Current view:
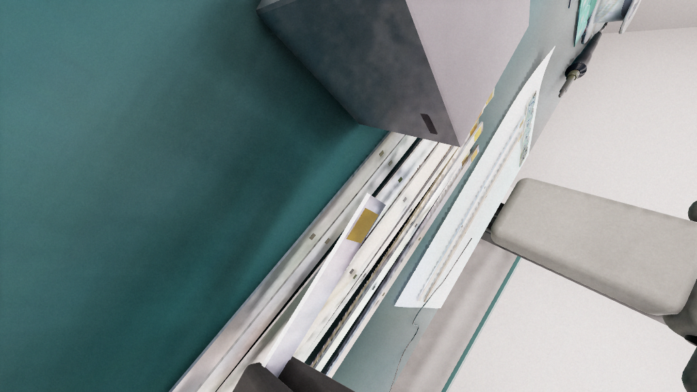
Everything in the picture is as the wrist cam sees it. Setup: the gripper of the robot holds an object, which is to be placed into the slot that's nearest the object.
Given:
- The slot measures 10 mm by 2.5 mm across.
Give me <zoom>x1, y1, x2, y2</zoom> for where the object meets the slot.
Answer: <zoom>260, 20, 560, 320</zoom>
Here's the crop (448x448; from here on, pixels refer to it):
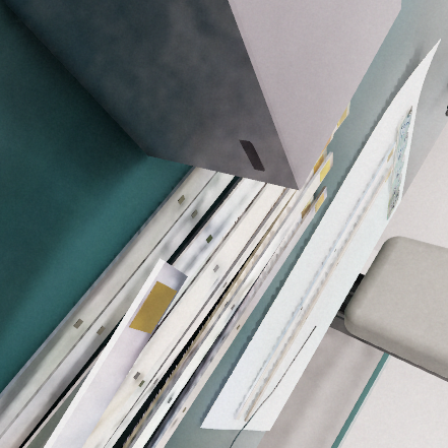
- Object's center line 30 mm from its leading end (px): (89, 406)
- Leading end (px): (174, 267)
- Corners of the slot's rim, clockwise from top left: (238, 139), (251, 141), (266, 171), (254, 169)

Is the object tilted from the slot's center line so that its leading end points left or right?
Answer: Right

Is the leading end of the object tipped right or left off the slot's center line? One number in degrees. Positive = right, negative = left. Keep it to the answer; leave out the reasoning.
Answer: 2.6

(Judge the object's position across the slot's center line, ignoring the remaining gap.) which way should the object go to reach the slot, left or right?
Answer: right

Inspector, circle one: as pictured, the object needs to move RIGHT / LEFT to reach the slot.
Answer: Right
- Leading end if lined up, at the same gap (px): (187, 275)
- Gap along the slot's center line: 25.4 mm

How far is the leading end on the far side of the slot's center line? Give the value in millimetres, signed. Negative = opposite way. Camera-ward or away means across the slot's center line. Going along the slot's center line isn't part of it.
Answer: -2.0

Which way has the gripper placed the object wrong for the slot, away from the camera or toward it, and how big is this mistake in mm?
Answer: Toward the camera, 2.0 mm.
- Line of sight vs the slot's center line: 65.5 deg

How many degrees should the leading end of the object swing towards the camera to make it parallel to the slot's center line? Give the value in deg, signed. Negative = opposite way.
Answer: -1.8

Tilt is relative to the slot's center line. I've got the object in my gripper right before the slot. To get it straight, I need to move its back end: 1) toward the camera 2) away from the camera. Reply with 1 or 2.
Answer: 1
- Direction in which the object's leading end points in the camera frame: [0.52, -0.85, -0.03]
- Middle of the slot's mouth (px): (253, 156)
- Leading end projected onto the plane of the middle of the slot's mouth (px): (242, 146)
